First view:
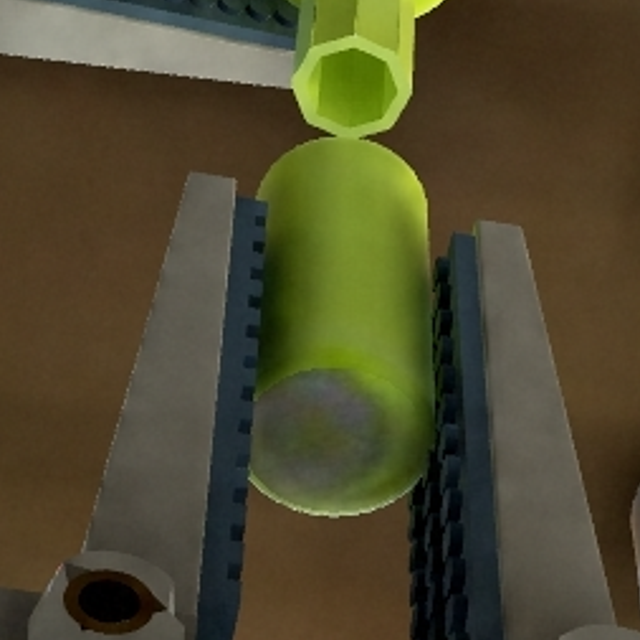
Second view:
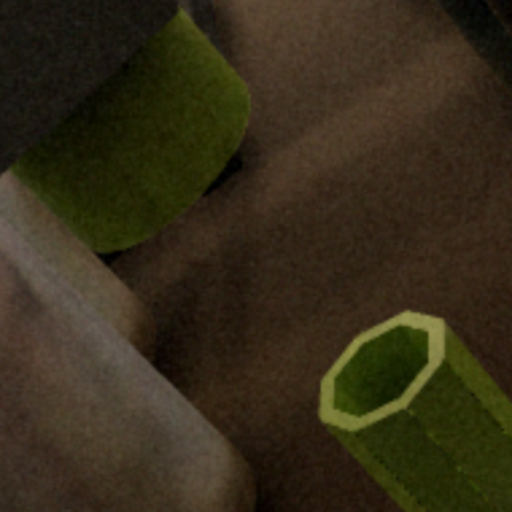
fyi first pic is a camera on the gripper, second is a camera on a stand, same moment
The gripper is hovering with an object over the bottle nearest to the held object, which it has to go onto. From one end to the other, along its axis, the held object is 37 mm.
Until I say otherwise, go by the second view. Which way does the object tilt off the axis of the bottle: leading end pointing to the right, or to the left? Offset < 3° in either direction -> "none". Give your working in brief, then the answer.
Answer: Leading end at (168, 171)
10 mm back along its center line: (81, 78)
If it were straight, that would be at (82, 78)
The difference has a component of 1.0 px to the left
At about 14.19 px/mm, that's 1.0 / 14.19 = 0.1 mm
Its rear end leans asin(0.1 / 10) = 1° that way, so its leading end points to the right
Final answer: none
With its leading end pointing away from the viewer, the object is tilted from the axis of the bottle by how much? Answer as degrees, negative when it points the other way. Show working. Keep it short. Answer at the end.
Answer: If it were straight, the object would be seen about 67° from end-on
It's seen about 68° from end-on
Its rear end leans 68 - 67 = 1° away from the viewer, so its leading end points toward the viewer
Final answer: -1
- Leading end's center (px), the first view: (341, 207)
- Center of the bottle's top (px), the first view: (351, 88)
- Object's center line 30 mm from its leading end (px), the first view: (335, 393)
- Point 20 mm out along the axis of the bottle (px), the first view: (345, 187)
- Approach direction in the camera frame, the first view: [0.03, -0.55, 0.84]
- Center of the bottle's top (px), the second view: (379, 370)
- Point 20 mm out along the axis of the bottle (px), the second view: (237, 211)
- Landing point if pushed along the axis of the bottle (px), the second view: (363, 385)
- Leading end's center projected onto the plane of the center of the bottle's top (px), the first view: (350, 73)
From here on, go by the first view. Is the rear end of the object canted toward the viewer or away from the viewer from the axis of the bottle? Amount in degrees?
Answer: 0°
